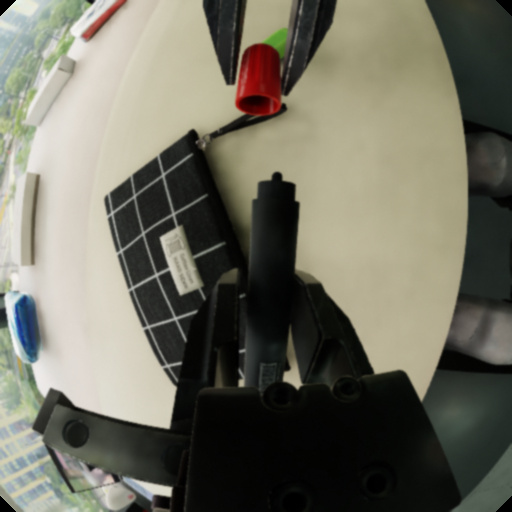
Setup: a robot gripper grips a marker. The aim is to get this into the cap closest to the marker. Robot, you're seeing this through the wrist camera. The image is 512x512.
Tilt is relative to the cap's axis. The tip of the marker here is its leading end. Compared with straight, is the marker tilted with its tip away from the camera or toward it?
It's tilted with its tip toward the camera.

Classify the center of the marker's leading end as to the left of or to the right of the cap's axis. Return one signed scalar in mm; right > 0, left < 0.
9.2

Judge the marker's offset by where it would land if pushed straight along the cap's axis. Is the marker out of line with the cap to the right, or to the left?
right
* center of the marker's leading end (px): (277, 171)
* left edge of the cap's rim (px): (238, 105)
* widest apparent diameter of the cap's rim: 39 px
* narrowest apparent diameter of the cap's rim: 19 px
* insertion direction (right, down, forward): [0.05, -1.00, -0.08]
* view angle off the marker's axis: 76°
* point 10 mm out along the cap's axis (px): (256, 125)
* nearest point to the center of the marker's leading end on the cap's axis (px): (254, 169)
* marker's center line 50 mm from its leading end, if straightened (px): (270, 295)
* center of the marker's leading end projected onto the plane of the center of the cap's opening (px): (279, 108)
